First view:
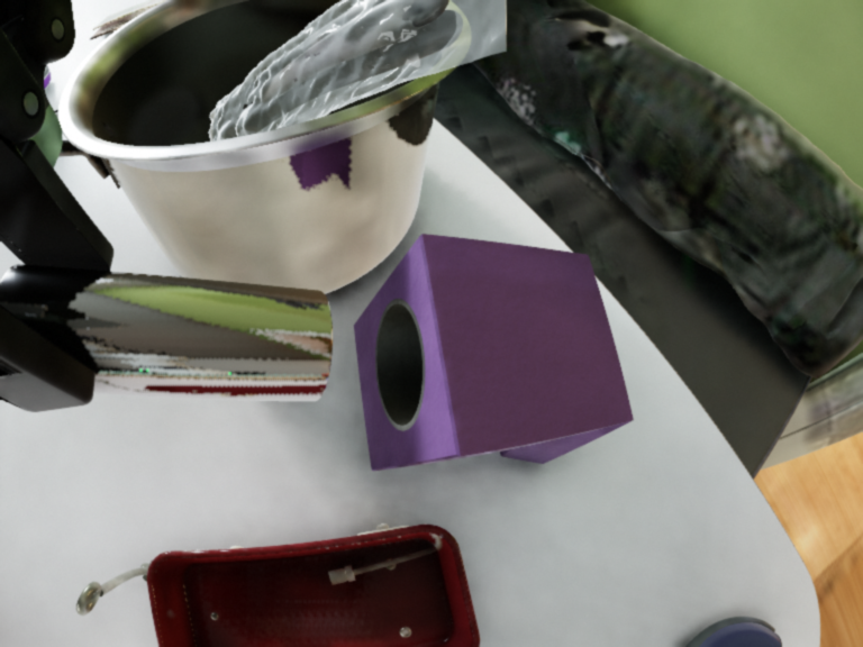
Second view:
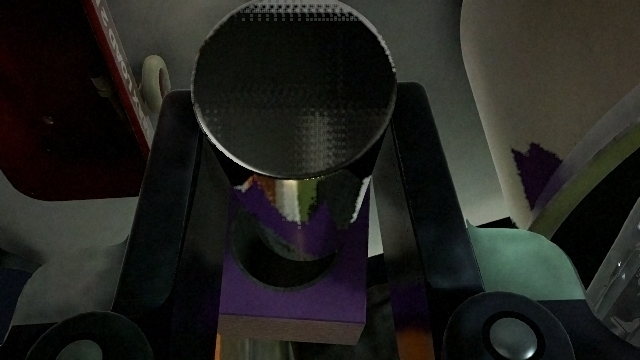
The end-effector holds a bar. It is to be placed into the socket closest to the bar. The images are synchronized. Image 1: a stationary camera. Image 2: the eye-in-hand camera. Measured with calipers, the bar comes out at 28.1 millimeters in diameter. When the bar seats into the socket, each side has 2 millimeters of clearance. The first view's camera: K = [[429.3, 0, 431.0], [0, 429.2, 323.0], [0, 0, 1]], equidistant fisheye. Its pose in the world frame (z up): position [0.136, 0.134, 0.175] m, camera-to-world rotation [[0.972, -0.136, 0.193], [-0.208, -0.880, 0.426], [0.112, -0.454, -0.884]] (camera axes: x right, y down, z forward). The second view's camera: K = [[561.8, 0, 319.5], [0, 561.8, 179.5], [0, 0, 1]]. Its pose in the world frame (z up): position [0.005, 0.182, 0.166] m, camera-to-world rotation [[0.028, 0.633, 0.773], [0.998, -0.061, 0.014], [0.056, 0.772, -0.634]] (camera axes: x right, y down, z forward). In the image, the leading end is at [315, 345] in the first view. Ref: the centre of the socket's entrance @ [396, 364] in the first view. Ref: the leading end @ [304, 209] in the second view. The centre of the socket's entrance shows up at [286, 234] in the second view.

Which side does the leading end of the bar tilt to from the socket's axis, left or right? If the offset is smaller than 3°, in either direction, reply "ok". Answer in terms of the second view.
ok
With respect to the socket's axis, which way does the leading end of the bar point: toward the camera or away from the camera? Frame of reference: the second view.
away
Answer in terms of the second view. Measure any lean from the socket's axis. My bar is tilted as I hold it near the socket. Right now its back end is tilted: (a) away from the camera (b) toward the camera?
b
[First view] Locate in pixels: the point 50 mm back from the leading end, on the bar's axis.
[117, 333]
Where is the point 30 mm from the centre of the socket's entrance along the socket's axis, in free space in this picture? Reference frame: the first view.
[282, 368]
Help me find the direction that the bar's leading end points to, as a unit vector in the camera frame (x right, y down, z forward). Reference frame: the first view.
[0.85, 0.07, 0.53]
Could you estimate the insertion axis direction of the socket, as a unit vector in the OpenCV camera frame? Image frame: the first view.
[0.90, 0.00, 0.44]
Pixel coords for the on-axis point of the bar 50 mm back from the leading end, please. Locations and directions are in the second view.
[299, 148]
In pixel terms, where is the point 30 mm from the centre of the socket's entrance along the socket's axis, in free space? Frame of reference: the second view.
[278, 200]
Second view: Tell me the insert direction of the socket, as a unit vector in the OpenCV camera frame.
[0.01, 0.38, 0.92]
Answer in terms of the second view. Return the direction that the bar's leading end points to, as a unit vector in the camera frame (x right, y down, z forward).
[-0.01, 0.27, 0.96]
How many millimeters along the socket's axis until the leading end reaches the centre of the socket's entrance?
20.9 mm
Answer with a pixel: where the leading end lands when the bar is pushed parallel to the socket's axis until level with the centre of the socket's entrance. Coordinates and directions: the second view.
[306, 232]
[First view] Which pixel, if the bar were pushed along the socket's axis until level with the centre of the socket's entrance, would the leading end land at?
[392, 344]
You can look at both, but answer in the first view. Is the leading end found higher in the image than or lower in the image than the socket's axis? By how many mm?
higher, 5.4 mm
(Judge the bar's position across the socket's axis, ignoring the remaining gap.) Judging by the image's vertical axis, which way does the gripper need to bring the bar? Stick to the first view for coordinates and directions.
Down
